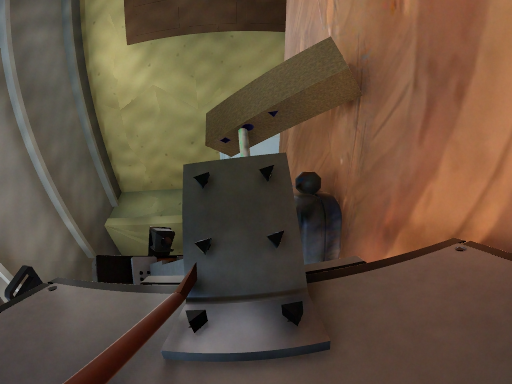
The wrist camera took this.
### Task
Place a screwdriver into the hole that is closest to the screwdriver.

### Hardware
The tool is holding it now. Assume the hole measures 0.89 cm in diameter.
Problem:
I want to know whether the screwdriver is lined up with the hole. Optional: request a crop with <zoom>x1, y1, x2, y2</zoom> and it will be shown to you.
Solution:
<zoom>190, 100, 290, 200</zoom>
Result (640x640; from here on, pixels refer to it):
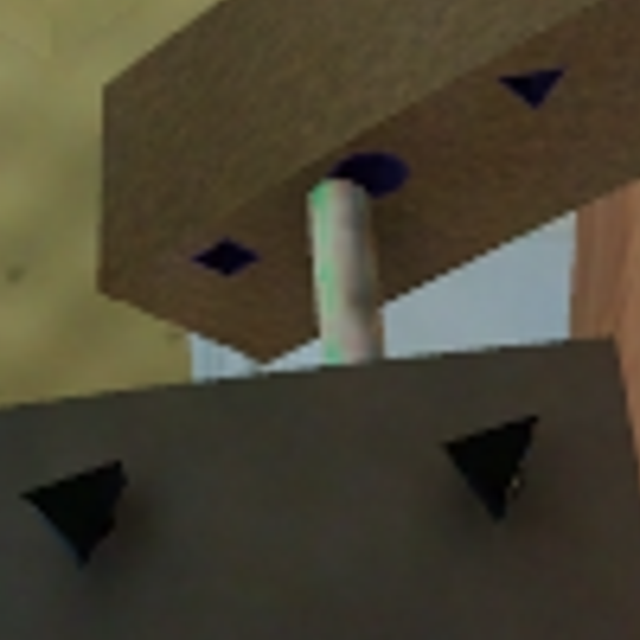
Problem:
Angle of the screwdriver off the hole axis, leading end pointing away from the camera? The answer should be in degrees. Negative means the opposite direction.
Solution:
2.1
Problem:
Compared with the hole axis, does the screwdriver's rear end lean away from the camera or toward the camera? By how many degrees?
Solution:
toward, 2.1 degrees
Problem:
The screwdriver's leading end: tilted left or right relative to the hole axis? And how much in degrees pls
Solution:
left, 0.5 degrees
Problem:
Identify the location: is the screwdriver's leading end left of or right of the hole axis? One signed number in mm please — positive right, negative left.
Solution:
-4.1
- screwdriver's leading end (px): [338, 197]
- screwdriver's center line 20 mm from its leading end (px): [349, 326]
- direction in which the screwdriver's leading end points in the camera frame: [-0.10, -0.92, 0.37]
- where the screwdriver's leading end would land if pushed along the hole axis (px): [337, 186]
